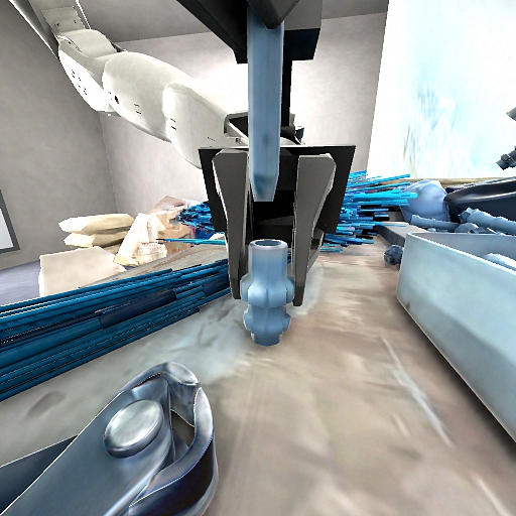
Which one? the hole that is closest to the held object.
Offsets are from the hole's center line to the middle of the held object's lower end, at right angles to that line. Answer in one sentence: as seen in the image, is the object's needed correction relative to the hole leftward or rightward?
Its needed correction is rightward.
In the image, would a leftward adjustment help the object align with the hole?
No
